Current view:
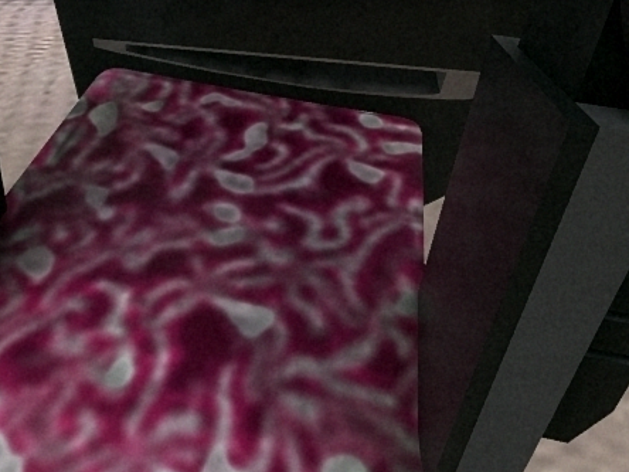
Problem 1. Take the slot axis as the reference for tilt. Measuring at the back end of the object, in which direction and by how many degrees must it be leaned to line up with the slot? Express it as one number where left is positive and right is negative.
-3°

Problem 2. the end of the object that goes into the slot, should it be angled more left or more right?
left

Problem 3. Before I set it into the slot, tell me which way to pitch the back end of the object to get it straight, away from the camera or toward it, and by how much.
Toward the camera by 3°

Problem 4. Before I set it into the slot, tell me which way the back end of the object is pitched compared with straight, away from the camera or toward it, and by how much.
Away from the camera by 3°

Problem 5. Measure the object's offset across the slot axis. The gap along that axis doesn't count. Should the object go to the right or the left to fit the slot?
It should go to the right.

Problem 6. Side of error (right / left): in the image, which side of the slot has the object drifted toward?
Left

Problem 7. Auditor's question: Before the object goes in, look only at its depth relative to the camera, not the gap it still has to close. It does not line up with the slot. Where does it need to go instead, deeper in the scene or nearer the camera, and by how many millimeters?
Deeper in the scene, 2.0 mm

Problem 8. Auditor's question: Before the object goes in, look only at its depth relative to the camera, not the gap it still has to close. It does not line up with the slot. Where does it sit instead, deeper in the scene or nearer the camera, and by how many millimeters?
Nearer the camera, 2.0 mm

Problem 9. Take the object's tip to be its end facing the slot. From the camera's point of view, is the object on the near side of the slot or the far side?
The near side.
